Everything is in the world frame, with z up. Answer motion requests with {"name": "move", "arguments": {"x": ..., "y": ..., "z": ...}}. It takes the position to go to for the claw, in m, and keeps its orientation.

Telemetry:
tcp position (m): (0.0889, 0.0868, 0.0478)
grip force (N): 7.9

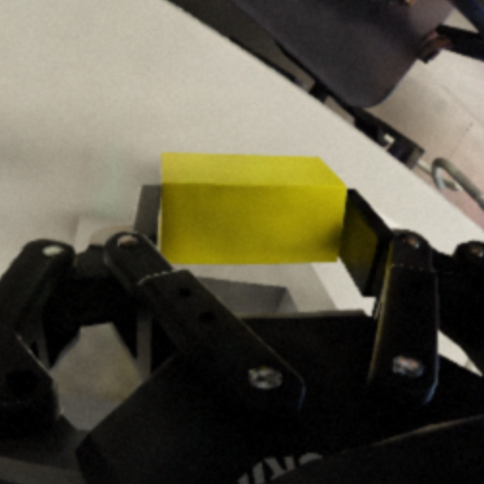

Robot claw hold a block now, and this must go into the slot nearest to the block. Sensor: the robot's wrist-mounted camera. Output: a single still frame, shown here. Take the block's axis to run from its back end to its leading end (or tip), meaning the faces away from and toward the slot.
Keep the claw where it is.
{"name": "move", "arguments": {"x": 0.0889, "y": 0.0868, "z": 0.0478}}
